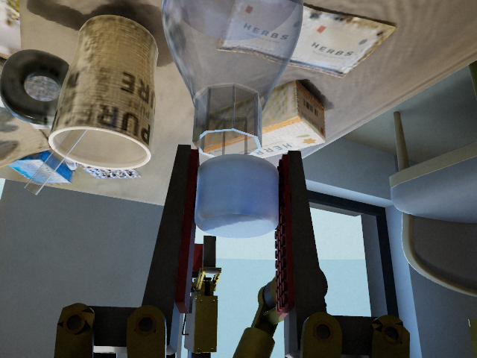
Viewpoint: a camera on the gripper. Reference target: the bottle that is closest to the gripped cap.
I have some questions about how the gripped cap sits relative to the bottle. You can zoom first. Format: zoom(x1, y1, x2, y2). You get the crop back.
zoom(180, 110, 360, 290)
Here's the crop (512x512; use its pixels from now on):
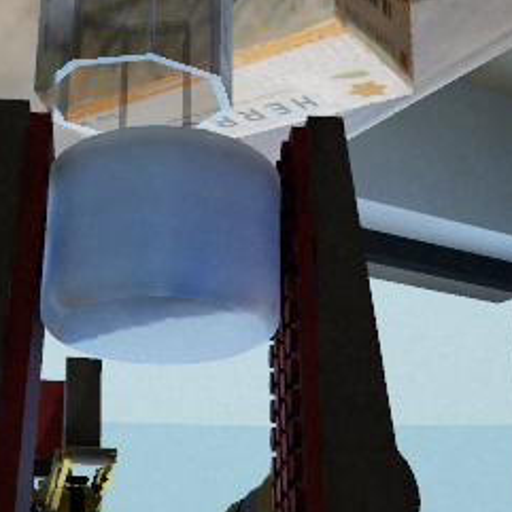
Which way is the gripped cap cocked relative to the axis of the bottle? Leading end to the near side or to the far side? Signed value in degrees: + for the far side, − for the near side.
5
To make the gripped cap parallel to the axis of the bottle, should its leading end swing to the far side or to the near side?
near side
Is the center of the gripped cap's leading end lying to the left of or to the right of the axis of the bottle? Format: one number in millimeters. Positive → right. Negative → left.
4.4
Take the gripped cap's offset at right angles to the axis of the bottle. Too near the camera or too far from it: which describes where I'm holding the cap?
Too far from it.
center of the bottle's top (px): (134, 101)
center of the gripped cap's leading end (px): (164, 179)
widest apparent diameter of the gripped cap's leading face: 232 px
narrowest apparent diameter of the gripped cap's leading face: 107 px
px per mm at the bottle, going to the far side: 3.3
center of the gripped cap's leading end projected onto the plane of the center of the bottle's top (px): (165, 129)
